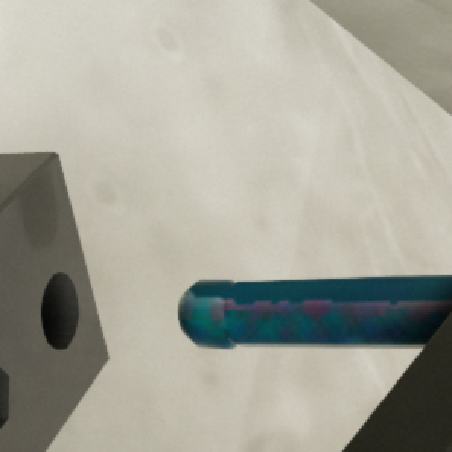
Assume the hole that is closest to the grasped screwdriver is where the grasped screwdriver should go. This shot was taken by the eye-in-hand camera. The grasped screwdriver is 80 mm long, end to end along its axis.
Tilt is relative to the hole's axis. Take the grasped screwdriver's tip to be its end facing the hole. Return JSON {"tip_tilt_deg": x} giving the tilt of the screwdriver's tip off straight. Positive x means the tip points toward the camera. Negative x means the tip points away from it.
{"tip_tilt_deg": -4}
